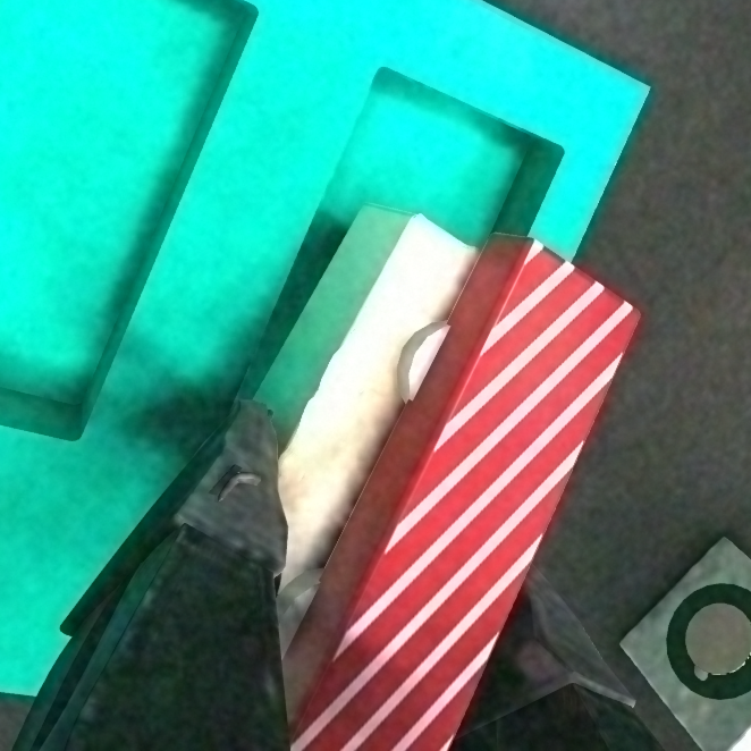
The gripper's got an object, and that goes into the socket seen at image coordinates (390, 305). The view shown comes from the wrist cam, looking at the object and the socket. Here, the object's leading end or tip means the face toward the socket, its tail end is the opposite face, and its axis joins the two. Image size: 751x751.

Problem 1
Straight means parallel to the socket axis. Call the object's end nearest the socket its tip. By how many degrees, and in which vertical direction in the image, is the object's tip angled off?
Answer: 11° down
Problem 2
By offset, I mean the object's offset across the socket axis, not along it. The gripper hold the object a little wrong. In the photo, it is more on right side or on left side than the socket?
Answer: Left side
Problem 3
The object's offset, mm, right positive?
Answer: -12 mm
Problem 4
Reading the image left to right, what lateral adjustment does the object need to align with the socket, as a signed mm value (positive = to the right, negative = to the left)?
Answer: +12 mm
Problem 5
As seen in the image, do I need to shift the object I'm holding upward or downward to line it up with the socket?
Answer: upward
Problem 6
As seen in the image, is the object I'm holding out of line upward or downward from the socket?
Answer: downward
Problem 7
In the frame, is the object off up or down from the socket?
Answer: down
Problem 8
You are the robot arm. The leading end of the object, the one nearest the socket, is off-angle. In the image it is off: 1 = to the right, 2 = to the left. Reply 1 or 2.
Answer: 2
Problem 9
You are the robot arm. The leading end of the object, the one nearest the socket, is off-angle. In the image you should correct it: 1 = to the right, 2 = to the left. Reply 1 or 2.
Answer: 1
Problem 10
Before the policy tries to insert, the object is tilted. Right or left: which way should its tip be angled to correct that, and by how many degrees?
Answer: Right, 7 degrees
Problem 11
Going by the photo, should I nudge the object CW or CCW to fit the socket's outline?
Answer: Nudge it 11° CCW.
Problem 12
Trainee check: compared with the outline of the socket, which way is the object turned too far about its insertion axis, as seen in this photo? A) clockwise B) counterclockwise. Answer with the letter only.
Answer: A
